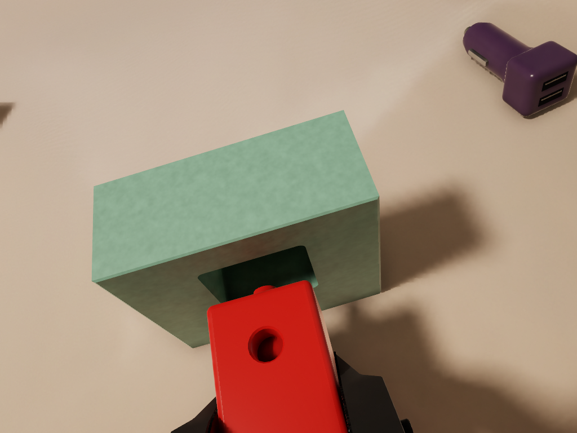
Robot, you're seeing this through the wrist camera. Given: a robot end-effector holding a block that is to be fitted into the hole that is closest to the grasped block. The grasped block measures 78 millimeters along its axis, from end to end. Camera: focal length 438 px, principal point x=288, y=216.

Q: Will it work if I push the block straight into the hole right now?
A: Not yet. Move the block 2 mm towards the camera. Then guide it straight in.

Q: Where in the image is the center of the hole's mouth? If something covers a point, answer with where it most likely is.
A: x=262, y=281

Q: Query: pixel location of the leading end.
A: x=264, y=288

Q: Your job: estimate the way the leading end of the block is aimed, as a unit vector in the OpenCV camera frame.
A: [-0.20, -0.81, 0.55]

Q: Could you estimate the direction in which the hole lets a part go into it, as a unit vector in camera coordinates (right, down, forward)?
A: [-0.22, -0.82, 0.53]

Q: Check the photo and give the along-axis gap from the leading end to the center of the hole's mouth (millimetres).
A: 2

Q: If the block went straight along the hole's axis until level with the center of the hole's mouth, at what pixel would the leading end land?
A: x=263, y=284
